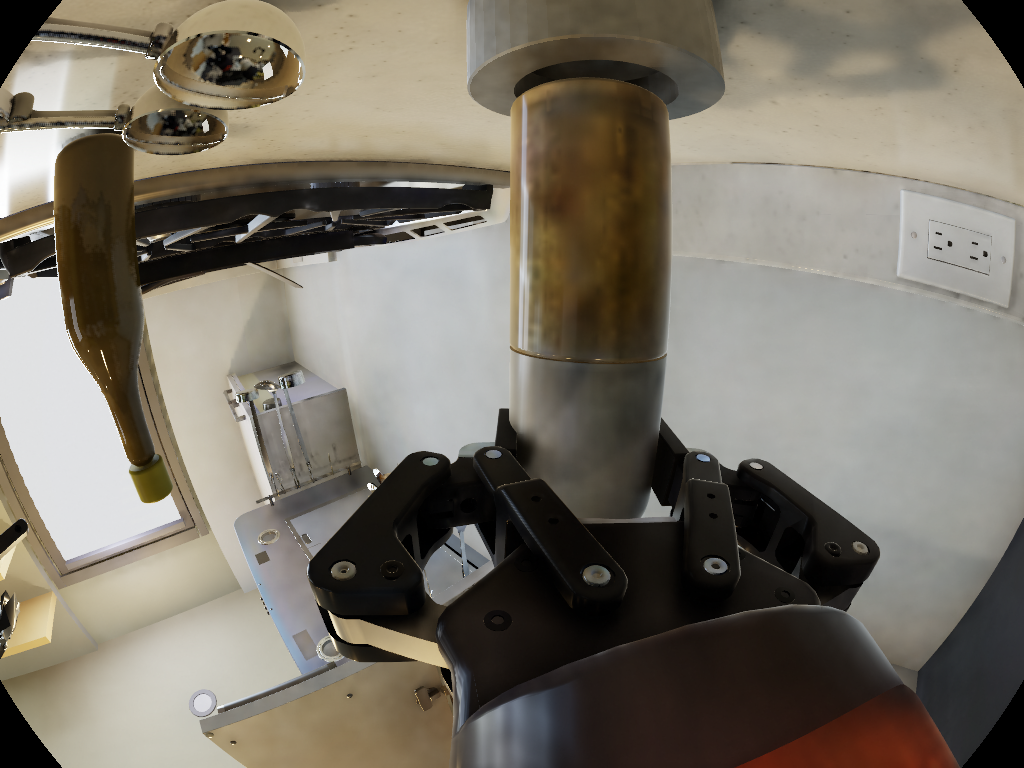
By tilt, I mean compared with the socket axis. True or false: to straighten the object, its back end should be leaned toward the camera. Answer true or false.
false

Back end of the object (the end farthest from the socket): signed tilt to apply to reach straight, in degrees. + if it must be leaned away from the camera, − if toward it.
5°

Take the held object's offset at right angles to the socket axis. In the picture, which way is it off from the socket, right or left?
left

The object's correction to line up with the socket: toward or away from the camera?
Toward
